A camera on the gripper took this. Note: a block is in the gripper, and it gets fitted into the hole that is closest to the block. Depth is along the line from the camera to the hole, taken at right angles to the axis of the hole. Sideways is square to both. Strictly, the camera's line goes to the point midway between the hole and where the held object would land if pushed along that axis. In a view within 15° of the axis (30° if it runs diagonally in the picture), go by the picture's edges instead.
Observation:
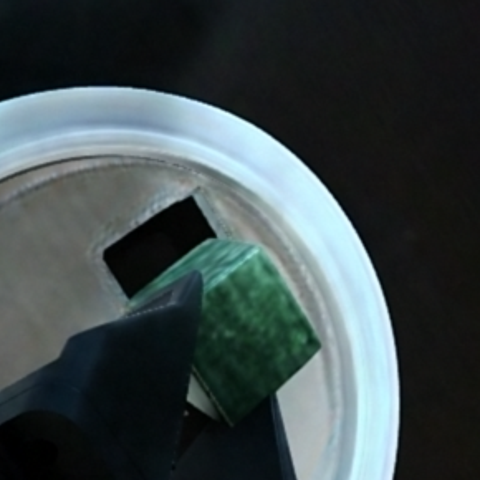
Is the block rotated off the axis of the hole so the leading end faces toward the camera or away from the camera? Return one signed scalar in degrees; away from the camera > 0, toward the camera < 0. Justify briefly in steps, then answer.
Leading end at [196, 315]
20 mm back along its center line: [229, 328]
If it were straight, that would be at [230, 330]
The difference has a component of 1.3 px toward the camera
At about 3.8 px/mm, that's 1.3 / 3.8 = 0.3 mm
Its tail end leans asin(0.3 / 20) = 1° that way, so its leading end points away from the camera
=> 1

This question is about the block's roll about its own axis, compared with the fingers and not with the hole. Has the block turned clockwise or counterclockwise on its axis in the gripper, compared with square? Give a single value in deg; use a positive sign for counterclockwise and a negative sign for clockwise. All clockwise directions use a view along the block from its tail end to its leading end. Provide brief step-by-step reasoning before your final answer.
Across its leading end, its midline runs from [151, 352] to [237, 281]
Square in the fingers, that would run from [151, 352] to [237, 281]
So it's rolled about 0°
=> 0

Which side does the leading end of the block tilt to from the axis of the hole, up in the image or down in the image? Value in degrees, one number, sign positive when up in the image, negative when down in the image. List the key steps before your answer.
Leading end at [196, 315]
20 mm back along its center line: [229, 328]
If it were straight, that would be at [230, 330]
The difference has a component of 1.3 px up in the image
At about 4.41 px/mm, that's 1.3 / 4.41 = 0.3 mm
Its tail end leans asin(0.3 / 20) = 1° that way, so its leading end points down in the image
=> -1

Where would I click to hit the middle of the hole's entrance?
[183, 271]

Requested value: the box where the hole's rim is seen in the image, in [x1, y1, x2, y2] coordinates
[98, 182, 260, 364]

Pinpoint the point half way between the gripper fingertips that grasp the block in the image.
[215, 344]

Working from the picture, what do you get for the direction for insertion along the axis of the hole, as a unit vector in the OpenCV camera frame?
[-0.39, 0.07, 0.92]

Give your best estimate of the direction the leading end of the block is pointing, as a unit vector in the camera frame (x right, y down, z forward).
[-0.38, 0.09, 0.92]

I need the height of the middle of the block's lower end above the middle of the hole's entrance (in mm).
13.0 mm

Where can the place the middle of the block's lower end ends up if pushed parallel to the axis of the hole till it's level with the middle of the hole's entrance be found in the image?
[177, 307]

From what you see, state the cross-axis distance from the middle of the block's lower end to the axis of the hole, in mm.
9.9 mm
